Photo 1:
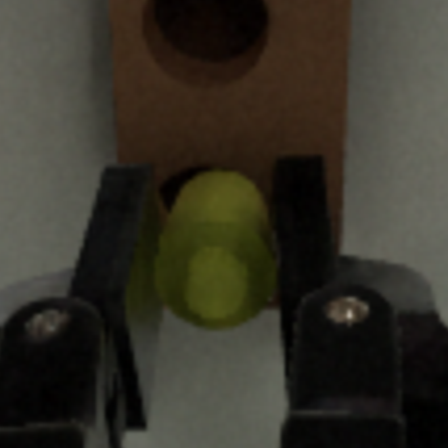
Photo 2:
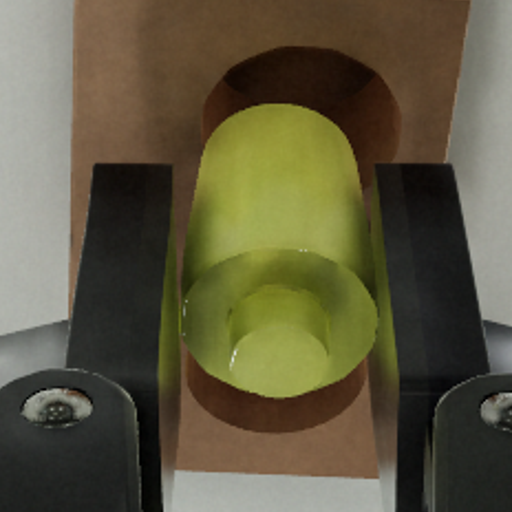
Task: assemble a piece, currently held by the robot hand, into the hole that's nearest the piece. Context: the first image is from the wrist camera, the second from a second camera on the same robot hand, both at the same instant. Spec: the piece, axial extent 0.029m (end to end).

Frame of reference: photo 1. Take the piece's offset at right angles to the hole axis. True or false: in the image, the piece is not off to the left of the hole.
True
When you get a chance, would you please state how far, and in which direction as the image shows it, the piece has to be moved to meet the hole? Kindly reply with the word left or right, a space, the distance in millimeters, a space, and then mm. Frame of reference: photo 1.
left 2 mm
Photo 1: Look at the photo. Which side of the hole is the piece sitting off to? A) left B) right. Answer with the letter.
B
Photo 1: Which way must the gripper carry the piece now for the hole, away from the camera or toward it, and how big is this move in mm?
Away from the camera, 3 mm.
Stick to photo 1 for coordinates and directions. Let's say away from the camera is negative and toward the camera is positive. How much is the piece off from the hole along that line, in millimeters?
+3 mm
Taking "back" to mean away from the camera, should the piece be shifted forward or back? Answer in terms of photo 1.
back
